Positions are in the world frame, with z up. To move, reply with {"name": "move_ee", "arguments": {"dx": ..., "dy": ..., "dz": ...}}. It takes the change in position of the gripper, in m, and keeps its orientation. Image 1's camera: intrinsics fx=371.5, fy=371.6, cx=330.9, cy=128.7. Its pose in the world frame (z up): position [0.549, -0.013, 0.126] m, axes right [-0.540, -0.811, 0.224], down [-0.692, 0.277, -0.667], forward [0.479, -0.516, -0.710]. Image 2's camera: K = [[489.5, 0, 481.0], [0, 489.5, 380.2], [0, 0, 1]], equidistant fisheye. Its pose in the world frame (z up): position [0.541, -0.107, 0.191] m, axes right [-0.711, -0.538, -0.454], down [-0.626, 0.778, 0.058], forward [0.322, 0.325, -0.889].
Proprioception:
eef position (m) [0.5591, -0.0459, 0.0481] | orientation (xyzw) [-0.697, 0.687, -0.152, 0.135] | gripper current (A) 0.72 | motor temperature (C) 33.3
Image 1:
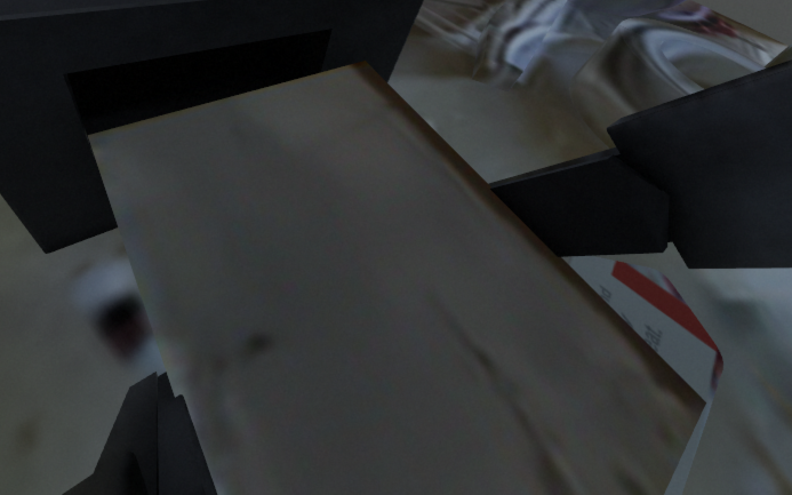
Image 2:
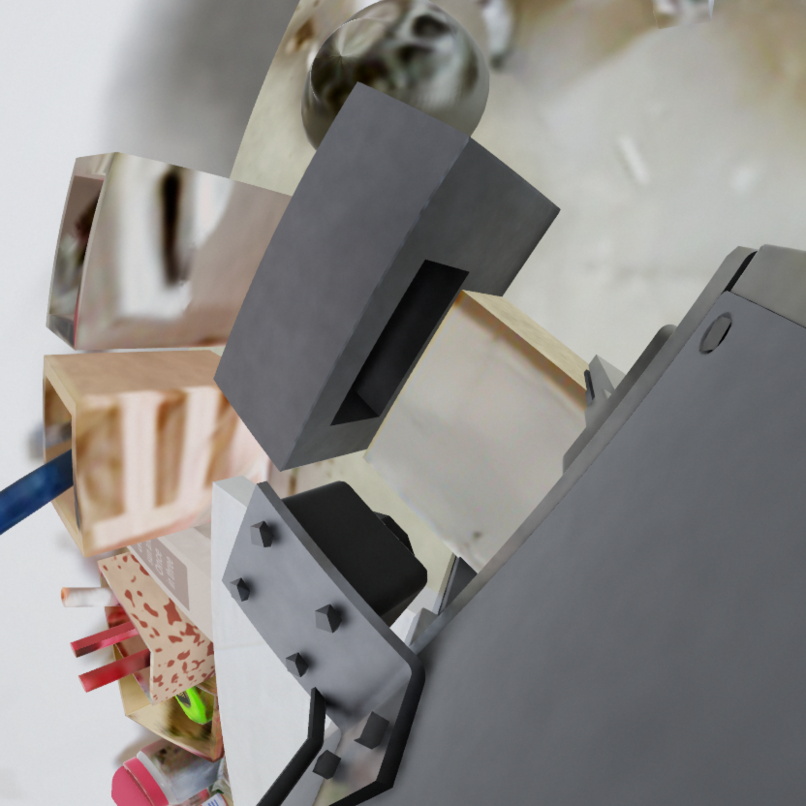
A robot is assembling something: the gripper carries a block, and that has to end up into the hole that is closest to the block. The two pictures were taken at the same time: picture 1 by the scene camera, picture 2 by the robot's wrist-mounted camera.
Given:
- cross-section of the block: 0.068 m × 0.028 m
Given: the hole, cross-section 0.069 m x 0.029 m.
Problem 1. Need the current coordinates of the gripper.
[0.5591, -0.0459, 0.0481]
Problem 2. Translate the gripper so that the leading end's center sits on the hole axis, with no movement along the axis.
{"name": "move_ee", "arguments": {"dx": 0.0000, "dy": 0.0006, "dz": -0.0004}}
